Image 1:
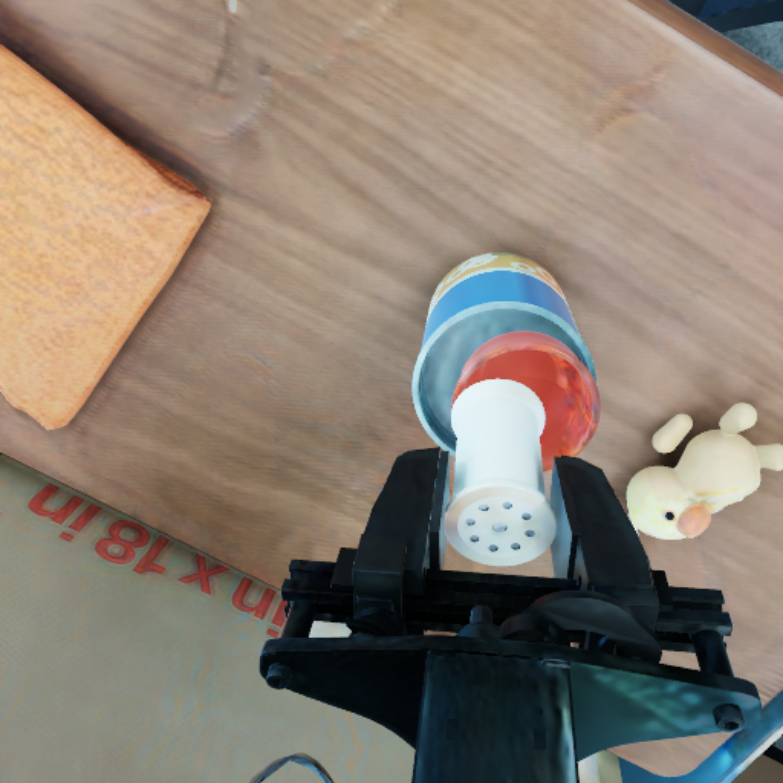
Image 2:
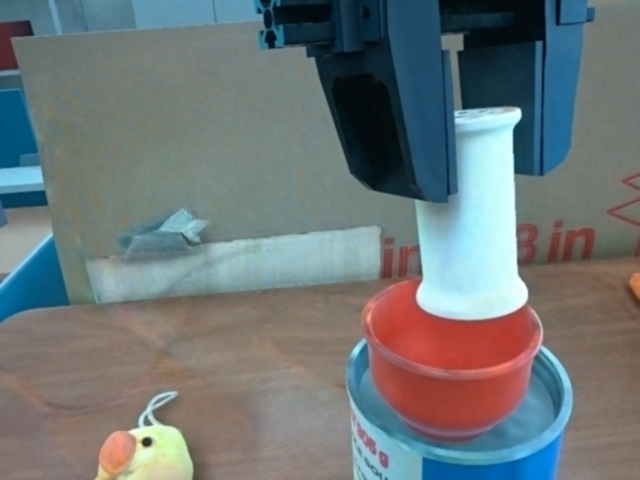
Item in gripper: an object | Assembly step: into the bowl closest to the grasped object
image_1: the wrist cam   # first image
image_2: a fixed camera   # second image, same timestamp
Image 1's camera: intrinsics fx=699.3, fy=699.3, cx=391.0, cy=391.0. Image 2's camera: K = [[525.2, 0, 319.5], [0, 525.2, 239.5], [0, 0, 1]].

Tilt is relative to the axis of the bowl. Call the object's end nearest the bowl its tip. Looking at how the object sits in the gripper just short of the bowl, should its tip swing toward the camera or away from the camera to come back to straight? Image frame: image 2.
Its tip should swing 6.9° away from the camera.

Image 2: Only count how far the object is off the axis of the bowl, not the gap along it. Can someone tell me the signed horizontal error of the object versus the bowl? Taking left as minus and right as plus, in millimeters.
+5 mm

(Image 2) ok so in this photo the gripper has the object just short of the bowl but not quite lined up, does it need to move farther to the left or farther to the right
farther to the left

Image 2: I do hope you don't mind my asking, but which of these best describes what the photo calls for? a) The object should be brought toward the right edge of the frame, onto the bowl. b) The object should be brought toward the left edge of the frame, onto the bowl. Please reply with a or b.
b

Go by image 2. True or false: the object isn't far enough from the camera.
False

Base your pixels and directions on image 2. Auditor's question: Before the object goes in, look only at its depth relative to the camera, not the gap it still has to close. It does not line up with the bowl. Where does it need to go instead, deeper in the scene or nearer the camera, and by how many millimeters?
Nearer the camera, 7 mm

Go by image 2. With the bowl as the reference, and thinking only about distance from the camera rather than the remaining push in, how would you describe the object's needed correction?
Closer to the camera

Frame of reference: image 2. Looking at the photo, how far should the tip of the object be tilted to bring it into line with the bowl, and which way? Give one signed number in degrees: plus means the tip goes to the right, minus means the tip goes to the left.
-6.7°

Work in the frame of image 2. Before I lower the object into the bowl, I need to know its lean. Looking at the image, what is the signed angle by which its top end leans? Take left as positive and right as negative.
6.7°

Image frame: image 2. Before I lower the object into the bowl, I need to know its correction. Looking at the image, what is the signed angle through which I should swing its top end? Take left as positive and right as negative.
-6.7°
